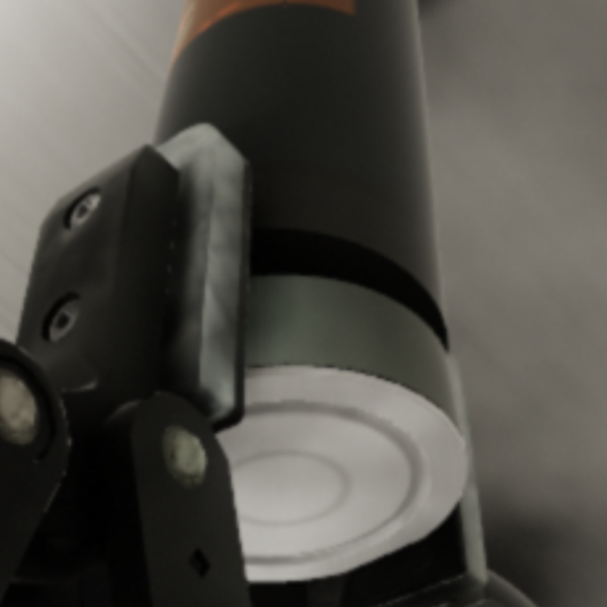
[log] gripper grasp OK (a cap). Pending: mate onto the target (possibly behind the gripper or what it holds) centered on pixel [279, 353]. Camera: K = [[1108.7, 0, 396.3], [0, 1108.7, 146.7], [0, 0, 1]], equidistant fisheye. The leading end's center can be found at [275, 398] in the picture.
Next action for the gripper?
Swing the cap's rear end 5° left, pivoting on its leading end. Then push it straight on.

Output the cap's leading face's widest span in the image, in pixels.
350 px

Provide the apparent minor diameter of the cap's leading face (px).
219 px

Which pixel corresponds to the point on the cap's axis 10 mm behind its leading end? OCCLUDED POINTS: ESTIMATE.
[280, 469]

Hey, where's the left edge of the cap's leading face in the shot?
[100, 398]

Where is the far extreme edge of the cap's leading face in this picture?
[270, 494]

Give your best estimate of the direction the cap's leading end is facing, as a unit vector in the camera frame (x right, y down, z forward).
[-0.12, -0.62, 0.77]

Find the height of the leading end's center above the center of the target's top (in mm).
6.7 mm

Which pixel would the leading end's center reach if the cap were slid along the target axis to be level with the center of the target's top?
[278, 354]

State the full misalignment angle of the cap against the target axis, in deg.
5°
